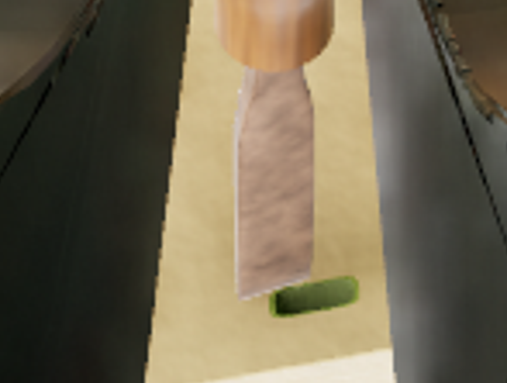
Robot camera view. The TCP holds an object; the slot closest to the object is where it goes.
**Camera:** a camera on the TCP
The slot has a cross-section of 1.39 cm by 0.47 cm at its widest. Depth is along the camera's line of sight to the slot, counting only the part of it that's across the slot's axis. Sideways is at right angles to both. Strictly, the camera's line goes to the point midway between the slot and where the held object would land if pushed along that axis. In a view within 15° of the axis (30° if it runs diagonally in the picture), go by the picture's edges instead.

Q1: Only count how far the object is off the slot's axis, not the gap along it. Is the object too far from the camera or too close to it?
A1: Too far from the camera, by 2.9 mm.
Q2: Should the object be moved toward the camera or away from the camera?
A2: toward the camera
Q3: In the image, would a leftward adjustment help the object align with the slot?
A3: No
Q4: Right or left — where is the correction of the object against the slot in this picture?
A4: Right
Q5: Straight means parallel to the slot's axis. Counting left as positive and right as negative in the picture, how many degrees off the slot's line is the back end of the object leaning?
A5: -14°
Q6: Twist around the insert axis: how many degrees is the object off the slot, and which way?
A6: 16°, counterclockwise
